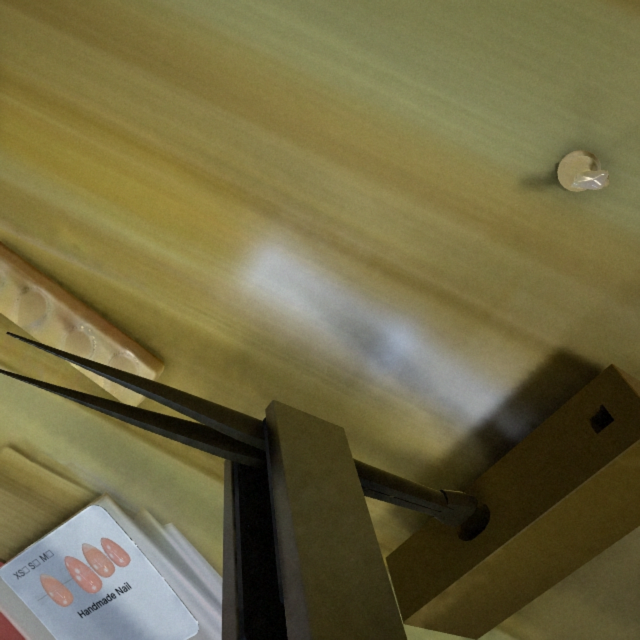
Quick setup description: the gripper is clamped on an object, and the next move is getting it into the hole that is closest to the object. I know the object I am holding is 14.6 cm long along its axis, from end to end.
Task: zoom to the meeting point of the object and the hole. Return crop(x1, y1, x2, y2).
crop(370, 420, 550, 600)
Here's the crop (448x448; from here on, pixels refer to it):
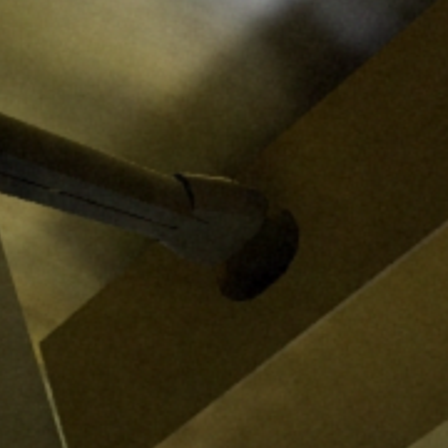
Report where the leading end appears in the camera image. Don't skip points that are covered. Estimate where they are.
(240, 231)
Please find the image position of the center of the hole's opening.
(257, 255)
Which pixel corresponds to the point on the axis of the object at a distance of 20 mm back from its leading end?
(128, 192)
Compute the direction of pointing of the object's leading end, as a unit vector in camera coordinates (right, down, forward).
[0.81, 0.39, 0.45]
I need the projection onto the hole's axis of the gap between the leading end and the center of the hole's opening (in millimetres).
1.4
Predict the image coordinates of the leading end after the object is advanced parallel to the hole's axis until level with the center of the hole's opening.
(247, 233)
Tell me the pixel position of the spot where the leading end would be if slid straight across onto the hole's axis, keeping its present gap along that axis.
(249, 252)
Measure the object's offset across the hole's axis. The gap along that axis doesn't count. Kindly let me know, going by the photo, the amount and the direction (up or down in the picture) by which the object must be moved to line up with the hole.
Down, 2.2 mm
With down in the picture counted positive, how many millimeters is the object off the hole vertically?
-2.2 mm
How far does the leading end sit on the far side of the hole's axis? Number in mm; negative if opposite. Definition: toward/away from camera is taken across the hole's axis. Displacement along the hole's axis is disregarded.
2.5
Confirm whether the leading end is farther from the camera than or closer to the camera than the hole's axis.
Farther
